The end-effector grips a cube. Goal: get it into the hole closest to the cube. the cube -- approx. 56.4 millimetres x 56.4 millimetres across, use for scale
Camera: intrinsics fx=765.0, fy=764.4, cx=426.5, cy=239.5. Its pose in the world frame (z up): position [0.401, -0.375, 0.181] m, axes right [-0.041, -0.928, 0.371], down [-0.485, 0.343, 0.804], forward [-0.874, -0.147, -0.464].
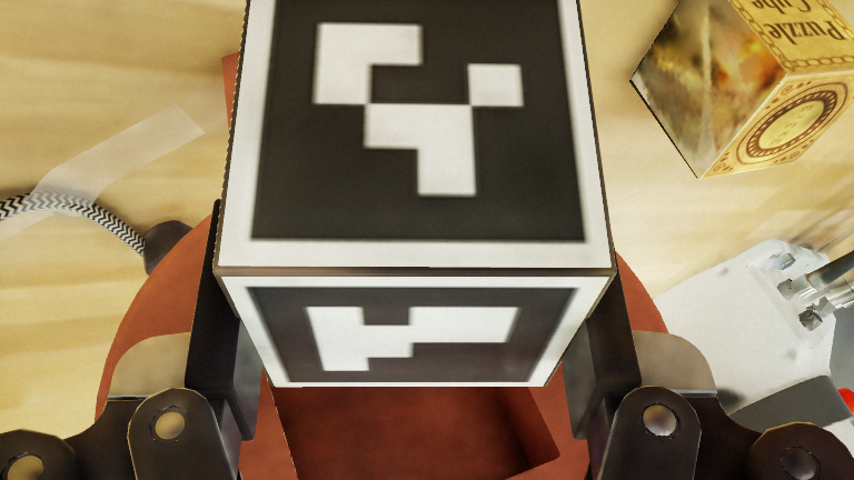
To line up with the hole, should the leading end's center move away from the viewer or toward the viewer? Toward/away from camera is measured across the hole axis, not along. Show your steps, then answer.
Leading end at (409, 262), hole at (399, 386)
Gap along the axis ≈ 30.4 mm
Pushed straight in, it lands at (404, 321)
Its miss has a component of 65.1 px away from the viewer
Scale that way ≈ 3.75 px/mm
Offset = 65.1 / 3.75 = 17.4 mm
Answer: toward
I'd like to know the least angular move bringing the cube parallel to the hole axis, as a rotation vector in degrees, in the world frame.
[0, 4, -3]
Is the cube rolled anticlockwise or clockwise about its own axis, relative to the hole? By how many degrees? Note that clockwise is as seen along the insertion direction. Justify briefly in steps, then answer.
Across its leading end, its midline runs from (280, 262) to (537, 263)
Matched to the hole, that would run from (285, 304) to (525, 223)
So it's rolled about 21° clockwise
Answer: 21° clockwise
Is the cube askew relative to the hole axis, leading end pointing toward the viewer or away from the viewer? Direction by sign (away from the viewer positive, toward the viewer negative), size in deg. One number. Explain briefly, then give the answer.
If it were straight, the cube would be seen about 30° from end-on
It's seen about 25° from end-on
Its tail end leans 30 - 25 = 5° toward the viewer, so its leading end points away from the viewer
Answer: 5
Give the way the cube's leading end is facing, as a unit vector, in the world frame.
[-1.00, 0.06, -0.06]
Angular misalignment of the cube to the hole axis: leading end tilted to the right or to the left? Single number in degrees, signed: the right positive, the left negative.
1
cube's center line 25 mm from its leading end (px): (411, 206)
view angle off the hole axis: 21°
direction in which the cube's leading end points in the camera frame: [-0.04, 0.45, 0.89]
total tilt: 5°
